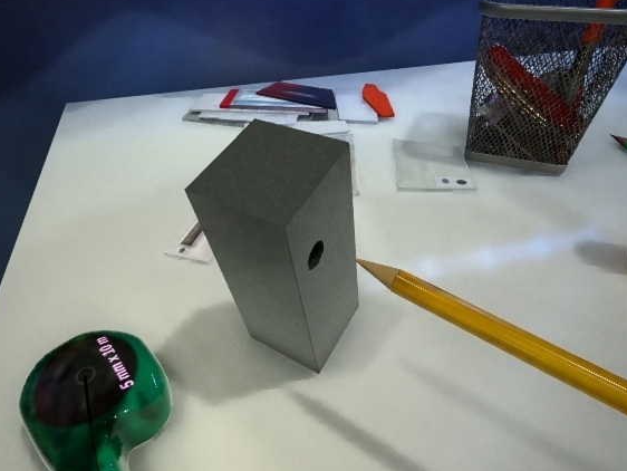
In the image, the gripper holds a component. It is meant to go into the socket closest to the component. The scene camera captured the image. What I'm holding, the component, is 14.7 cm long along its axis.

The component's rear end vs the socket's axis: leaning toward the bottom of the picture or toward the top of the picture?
Down

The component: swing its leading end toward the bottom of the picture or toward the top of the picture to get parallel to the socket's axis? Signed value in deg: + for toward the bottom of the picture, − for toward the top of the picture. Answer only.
6
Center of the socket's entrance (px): (315, 255)
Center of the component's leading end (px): (355, 259)
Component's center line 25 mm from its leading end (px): (431, 298)
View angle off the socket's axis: 68°
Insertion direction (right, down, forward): [-0.82, -0.32, 0.47]
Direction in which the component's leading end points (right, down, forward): [-0.78, -0.41, 0.47]
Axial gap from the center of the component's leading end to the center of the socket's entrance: 12.7 mm
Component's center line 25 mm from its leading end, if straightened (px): (435, 290)
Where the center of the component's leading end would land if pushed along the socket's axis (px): (320, 245)
